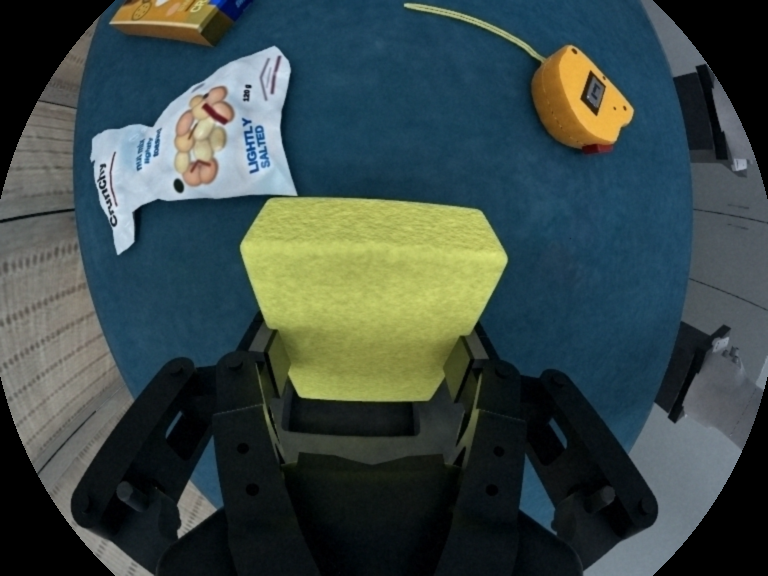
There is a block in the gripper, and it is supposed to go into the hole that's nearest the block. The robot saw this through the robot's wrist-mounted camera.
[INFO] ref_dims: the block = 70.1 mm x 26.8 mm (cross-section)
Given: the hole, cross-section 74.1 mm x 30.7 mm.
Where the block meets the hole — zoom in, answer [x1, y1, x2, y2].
[210, 210, 510, 510]
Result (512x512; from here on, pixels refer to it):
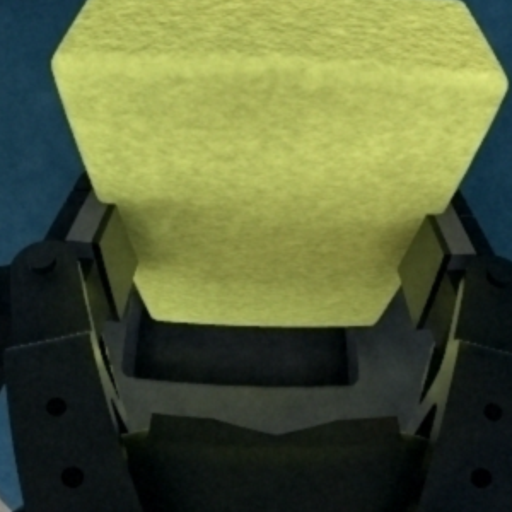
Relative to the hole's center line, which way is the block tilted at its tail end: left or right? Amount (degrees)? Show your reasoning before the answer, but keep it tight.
Leading end at x=264, y=289
50 mm back along its center line: x=270, y=198
If it were straight, that would be at x=271, y=205
The difference has a component of 0.4 px left
At about 4.4 px/mm, that's 0.4 / 4.4 = 0.1 mm
Its tail end leans asin(0.1 / 50) = 0° that way
Answer: 0°
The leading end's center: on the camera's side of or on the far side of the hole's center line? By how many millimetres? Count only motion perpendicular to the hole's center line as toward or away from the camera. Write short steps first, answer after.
Leading end at x=264, y=289, hole at x=240, y=339
Gap along the axis ≈ 6.7 mm
Pushed straight in, it lands at x=264, y=297
Its miss has a component of 42.7 px away from the camera
Scale that way ≈ 2.87 px/mm
Offset = 42.7 / 2.87 = 14.9 mm
Answer: Far side, 14.9 mm
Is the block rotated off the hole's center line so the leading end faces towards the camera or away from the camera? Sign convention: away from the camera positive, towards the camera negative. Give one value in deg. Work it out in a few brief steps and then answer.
Leading end at x=264, y=289
50 mm back along its center line: x=270, y=198
If it were straight, that would be at x=271, y=205
The difference has a component of 7.4 px away from the camera
At about 3.67 px/mm, that's 7.4 / 3.67 = 2.0 mm
Its tail end leans asin(2.0 / 50) = 2° that way, so its leading end points towards the camera
Answer: -2
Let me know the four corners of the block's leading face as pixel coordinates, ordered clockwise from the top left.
x=161, y=249, x=367, y=255, x=376, y=326, x=151, y=321
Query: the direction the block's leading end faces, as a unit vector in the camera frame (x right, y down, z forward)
[-0.09, 0.69, 0.71]
